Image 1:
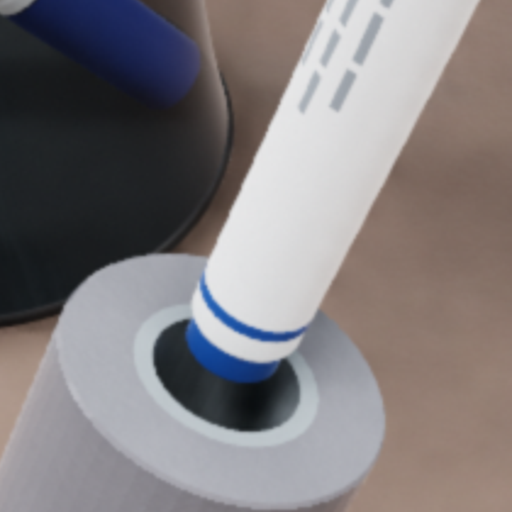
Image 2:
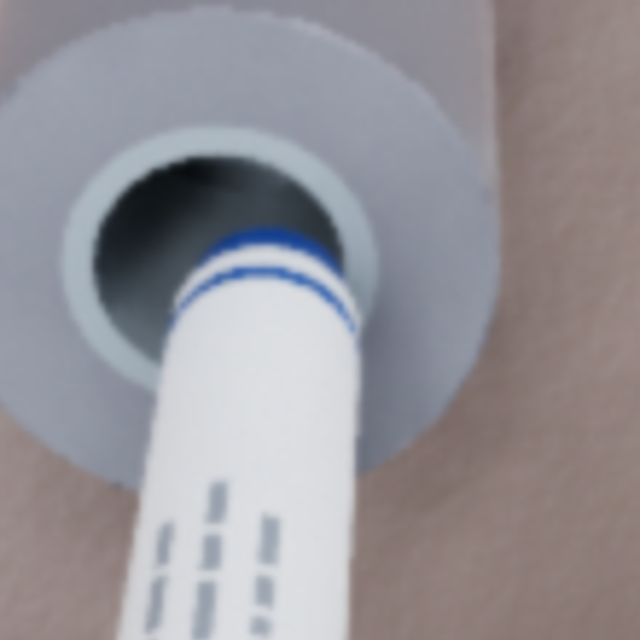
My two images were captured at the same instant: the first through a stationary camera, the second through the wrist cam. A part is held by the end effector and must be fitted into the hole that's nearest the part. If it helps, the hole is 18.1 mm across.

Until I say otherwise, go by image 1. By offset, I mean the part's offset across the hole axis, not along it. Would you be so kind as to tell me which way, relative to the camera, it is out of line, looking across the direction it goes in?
Away from the camera
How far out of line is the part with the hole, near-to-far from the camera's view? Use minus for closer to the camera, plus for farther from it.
+4 mm
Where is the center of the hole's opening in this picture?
[227, 373]
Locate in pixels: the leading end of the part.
[231, 349]
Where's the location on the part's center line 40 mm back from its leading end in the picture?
[357, 91]
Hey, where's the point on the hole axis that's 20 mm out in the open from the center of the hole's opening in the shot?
[288, 250]
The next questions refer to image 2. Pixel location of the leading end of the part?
[269, 296]
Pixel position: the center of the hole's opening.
[219, 268]
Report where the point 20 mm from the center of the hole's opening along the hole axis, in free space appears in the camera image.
[202, 406]
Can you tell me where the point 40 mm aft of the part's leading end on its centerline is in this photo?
[237, 591]
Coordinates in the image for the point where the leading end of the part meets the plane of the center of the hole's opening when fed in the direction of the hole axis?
[269, 295]
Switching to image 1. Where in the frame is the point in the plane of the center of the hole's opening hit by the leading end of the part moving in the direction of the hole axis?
[231, 350]
